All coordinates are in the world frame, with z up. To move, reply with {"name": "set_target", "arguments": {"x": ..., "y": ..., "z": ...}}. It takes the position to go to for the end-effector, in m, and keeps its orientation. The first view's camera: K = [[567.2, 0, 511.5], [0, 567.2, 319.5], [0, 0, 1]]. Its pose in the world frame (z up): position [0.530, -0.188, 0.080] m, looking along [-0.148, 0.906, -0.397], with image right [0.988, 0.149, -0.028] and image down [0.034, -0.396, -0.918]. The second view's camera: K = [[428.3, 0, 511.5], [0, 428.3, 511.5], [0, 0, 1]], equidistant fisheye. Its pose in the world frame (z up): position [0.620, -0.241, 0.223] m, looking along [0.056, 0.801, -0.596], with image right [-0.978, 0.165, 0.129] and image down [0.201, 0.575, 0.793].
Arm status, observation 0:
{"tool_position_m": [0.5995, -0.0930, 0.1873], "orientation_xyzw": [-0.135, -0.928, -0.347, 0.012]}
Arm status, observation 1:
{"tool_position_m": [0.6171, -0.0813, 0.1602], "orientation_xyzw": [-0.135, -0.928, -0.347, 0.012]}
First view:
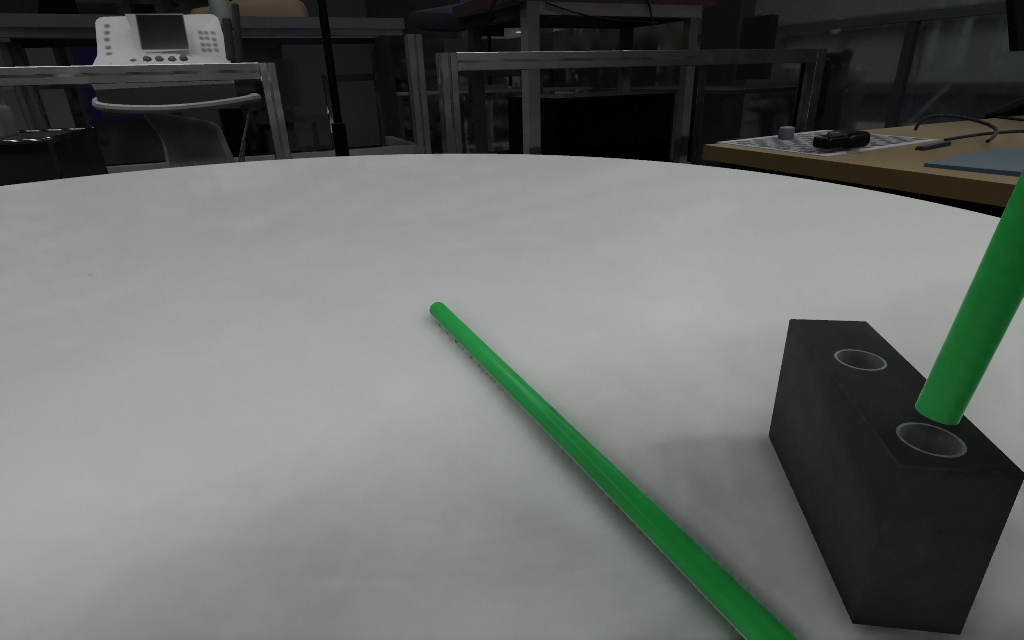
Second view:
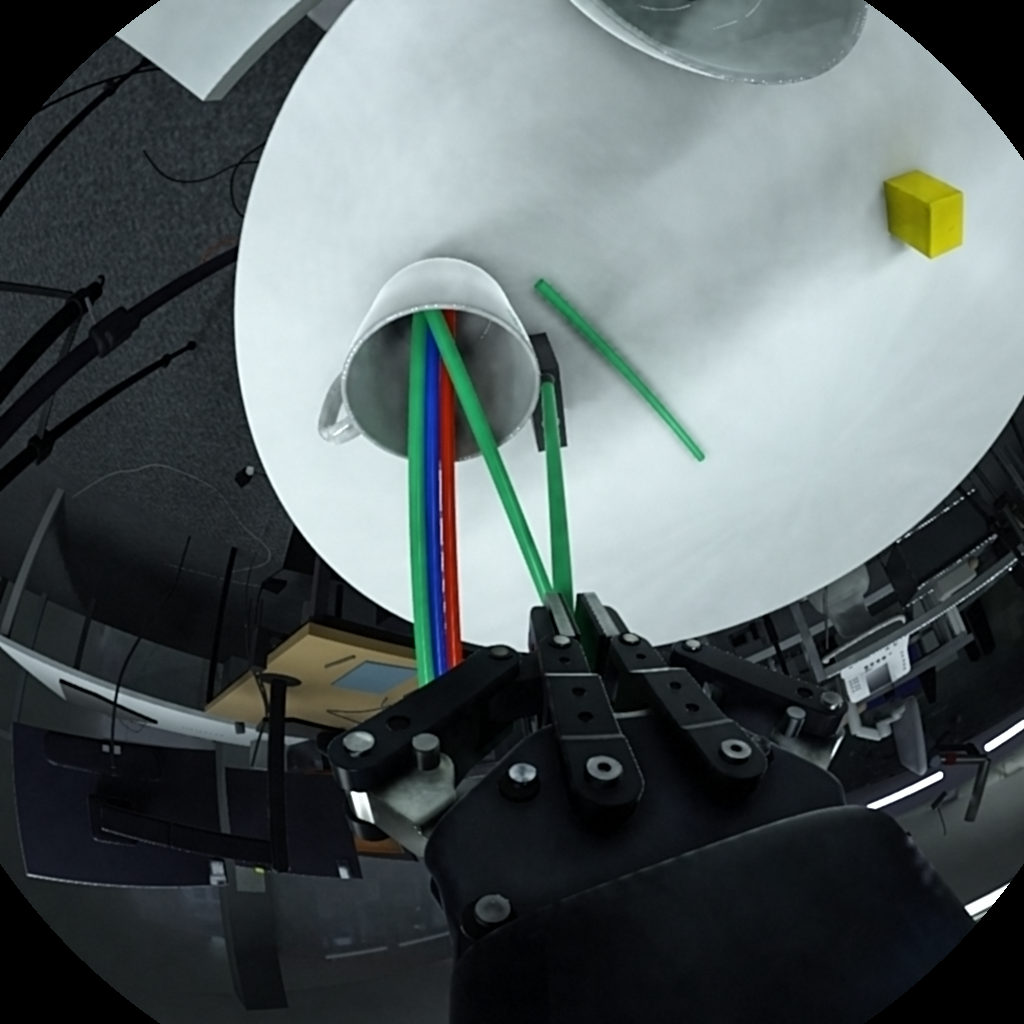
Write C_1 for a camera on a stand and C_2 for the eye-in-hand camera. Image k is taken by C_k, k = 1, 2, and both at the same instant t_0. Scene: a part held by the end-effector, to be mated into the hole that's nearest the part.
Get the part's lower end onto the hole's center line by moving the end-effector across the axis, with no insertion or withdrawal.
{"name": "set_target", "arguments": {"x": 0.6174, "y": -0.0814, "z": 0.1602}}
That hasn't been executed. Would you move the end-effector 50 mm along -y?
{"name": "set_target", "arguments": {"x": 0.6171, "y": -0.1313, "z": 0.1602}}
